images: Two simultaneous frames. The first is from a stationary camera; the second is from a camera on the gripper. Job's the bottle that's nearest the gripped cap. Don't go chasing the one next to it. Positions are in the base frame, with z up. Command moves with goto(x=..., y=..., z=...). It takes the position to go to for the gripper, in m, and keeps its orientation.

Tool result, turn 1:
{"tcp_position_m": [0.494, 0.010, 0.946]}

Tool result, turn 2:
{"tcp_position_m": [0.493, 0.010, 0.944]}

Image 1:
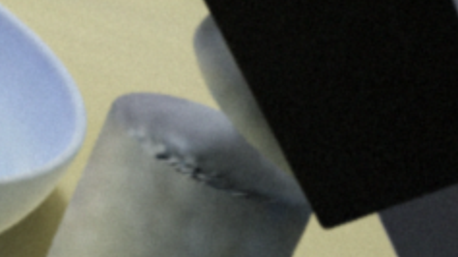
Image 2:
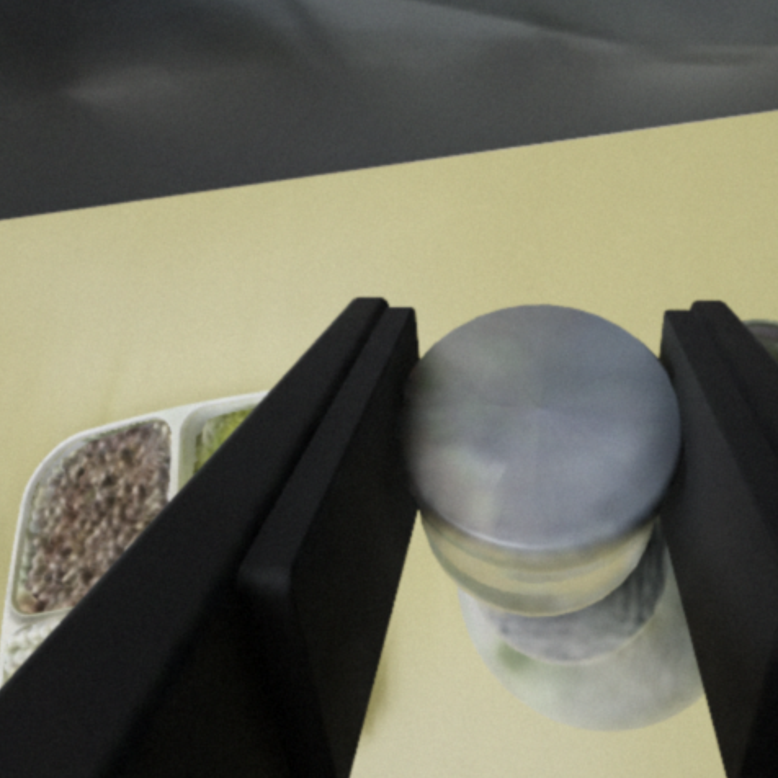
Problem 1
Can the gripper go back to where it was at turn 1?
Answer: goto(x=0.494, y=0.010, z=0.946)

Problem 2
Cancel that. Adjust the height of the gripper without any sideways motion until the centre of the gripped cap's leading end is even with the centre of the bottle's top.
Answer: goto(x=0.493, y=0.010, z=0.938)
